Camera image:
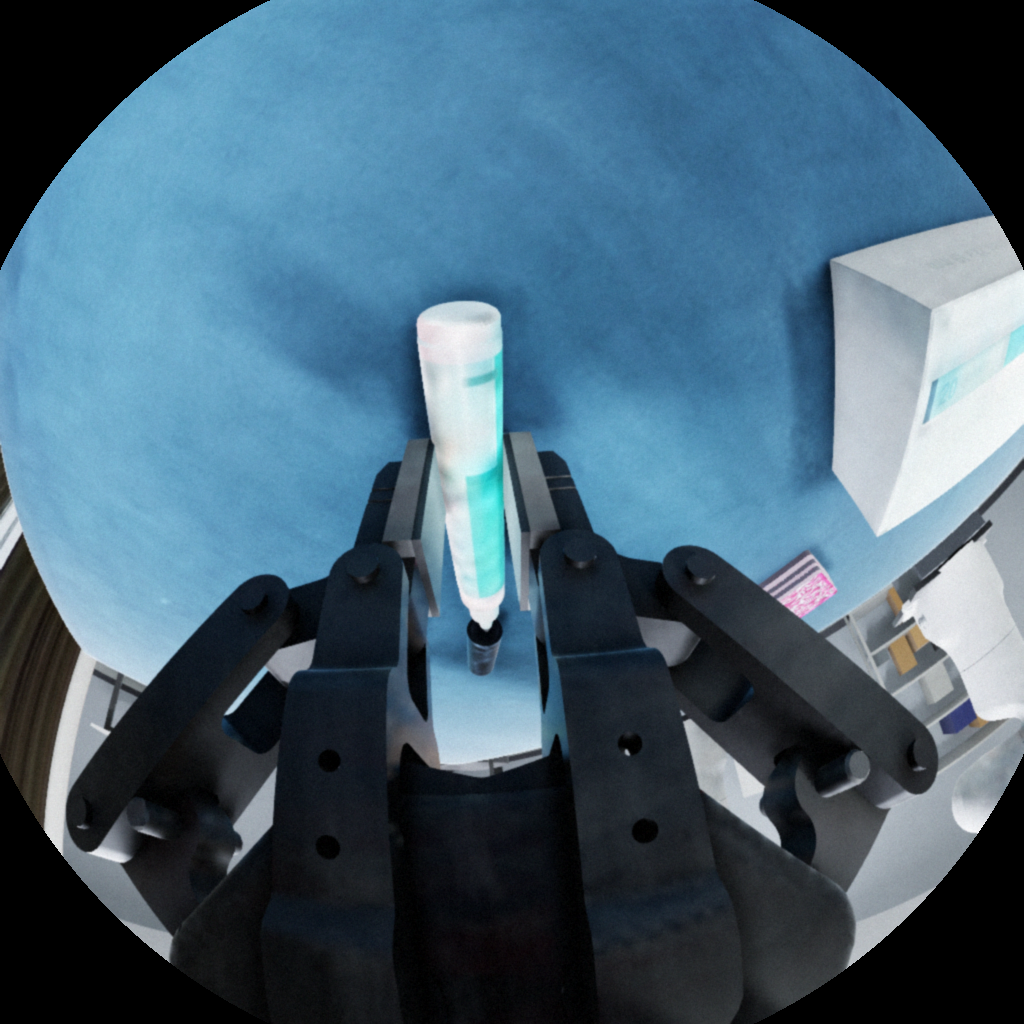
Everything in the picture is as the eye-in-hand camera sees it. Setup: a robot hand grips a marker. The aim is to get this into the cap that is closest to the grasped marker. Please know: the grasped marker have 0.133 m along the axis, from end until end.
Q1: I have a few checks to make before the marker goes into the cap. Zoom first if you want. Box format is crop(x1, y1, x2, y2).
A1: crop(430, 580, 530, 680)
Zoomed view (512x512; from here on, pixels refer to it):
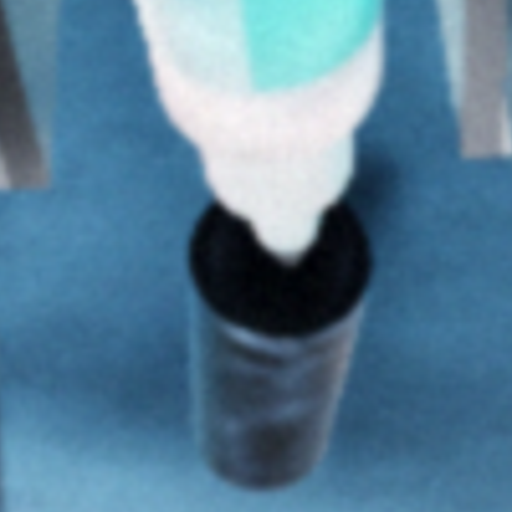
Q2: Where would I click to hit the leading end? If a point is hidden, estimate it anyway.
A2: (289, 255)
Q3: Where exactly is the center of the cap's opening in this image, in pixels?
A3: (280, 255)
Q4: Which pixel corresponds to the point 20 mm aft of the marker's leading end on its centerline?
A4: (277, 145)
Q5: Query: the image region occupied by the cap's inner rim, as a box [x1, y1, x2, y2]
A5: [210, 195, 351, 318]
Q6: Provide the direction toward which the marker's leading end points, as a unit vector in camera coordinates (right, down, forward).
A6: [-0.01, 0.68, 0.74]
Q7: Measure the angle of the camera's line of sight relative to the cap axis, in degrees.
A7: 27
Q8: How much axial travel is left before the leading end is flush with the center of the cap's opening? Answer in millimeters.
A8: 5 mm
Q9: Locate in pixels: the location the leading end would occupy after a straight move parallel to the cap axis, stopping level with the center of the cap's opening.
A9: (287, 278)
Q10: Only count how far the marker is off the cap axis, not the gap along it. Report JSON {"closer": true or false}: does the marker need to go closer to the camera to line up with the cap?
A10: {"closer": false}
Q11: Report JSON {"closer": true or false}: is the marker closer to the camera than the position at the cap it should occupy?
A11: {"closer": true}
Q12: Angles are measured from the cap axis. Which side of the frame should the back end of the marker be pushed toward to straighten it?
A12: Right
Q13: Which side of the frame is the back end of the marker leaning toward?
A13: Left
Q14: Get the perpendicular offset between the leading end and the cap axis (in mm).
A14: 2
